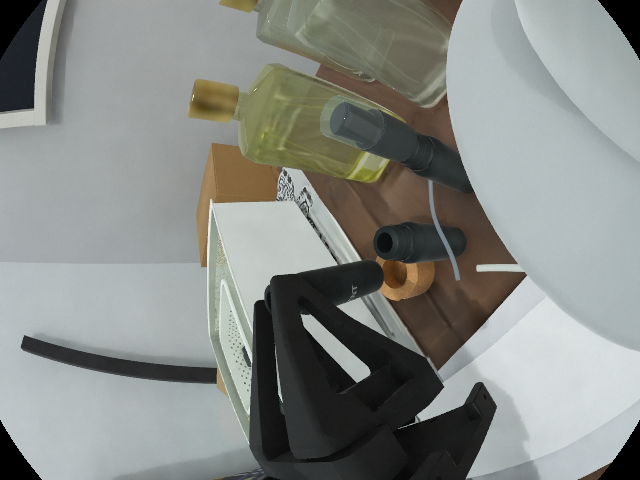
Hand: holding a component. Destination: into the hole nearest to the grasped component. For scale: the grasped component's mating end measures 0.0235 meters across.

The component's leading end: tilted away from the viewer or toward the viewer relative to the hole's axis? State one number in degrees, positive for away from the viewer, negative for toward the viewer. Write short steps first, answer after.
If it were straight, the component would be seen about 44° from end-on
It's seen about 37° from end-on
Its rear end leans 44 - 37 = 7° toward the viewer, so its leading end points away from the viewer
Answer: 7
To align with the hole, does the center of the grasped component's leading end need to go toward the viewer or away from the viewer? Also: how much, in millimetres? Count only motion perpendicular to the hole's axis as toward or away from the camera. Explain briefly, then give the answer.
Leading end at (371,275), hole at (394,272)
Gap along the axis ≈ 23.4 mm
Pushed straight in, it lands at (392,272)
Its miss has a component of 1.9 px away from the viewer
Scale that way ≈ 1.0 px/mm
Offset = 1.9 / 1.0 = 1.9 mm
Answer: toward, 1.9 mm
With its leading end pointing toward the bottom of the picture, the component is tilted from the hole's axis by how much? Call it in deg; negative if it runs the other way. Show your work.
Leading end at (371,275)
50 mm back along its center line: (318,289)
If it were straight, that would be at (311,282)
The difference has a component of 8.2 px toward the bottom of the picture
At about 1.74 px/mm, that's 8.2 / 1.74 = 4.7 mm
Its rear end leans asin(4.7 / 50) = 5° that way, so its leading end points toward the top of the picture
Answer: -5
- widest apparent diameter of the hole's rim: 33 px
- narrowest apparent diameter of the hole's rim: 25 px
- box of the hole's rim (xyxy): [382, 256, 407, 288]
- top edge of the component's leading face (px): (368,259)
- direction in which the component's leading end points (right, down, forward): [0.74, -0.06, 0.67]
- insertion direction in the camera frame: [0.82, 0.01, 0.57]
